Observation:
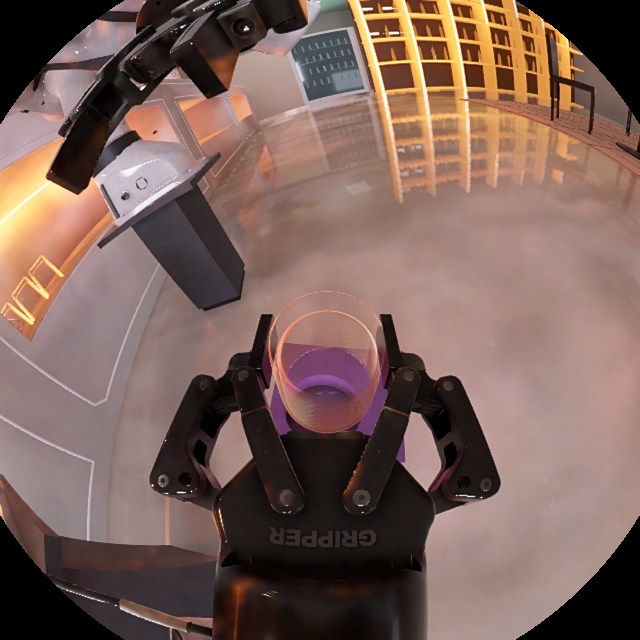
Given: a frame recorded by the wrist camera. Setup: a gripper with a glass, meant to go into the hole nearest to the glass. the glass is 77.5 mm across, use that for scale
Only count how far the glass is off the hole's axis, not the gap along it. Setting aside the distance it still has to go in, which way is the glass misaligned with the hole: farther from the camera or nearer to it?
Nearer
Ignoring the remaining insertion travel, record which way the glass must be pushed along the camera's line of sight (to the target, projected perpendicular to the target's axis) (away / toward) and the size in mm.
Away, 3.5 mm
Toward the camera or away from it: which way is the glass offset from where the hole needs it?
Toward
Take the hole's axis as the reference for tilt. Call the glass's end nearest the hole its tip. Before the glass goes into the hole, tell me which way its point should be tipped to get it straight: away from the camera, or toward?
Toward
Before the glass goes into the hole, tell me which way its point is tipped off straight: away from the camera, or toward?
Away
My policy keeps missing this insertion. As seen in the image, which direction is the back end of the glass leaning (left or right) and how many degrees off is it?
Left, 2 degrees
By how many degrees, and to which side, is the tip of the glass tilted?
2° to the right
